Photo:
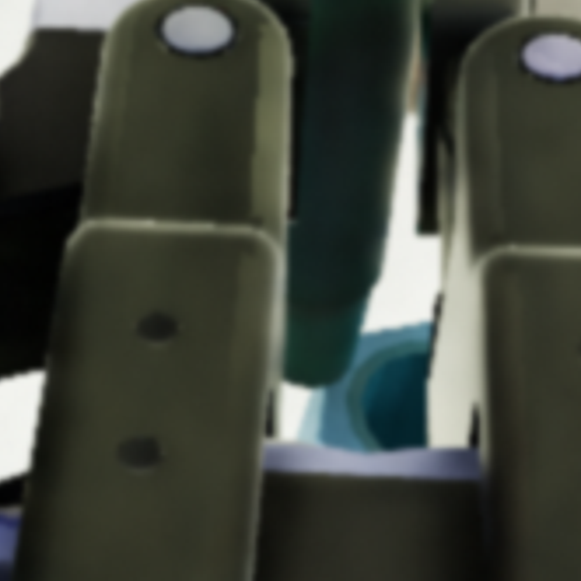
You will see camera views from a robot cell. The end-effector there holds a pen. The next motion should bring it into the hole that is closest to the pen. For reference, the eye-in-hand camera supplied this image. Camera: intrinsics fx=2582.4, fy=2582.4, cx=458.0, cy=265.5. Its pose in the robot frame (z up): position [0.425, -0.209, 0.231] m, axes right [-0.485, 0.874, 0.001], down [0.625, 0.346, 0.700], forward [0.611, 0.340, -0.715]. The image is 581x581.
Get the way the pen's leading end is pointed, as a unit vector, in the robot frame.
[0.92, 0.38, -0.07]

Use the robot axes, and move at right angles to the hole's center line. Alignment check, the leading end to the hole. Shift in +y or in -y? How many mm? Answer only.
+y, 14 mm

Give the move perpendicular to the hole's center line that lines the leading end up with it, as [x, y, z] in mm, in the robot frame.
[-3.6, 14.5, 0.1]

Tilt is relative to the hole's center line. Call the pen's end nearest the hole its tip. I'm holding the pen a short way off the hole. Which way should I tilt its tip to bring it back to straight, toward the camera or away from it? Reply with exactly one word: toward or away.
toward

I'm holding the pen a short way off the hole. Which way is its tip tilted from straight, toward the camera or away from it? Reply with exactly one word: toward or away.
away

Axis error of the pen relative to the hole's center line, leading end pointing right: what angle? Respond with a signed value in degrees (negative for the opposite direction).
7

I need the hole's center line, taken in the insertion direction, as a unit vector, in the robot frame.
[0.97, 0.24, 0.00]
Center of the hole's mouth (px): (444, 415)
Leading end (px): (310, 354)
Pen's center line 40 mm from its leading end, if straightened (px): (412, 49)
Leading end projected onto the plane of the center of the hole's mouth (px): (298, 388)
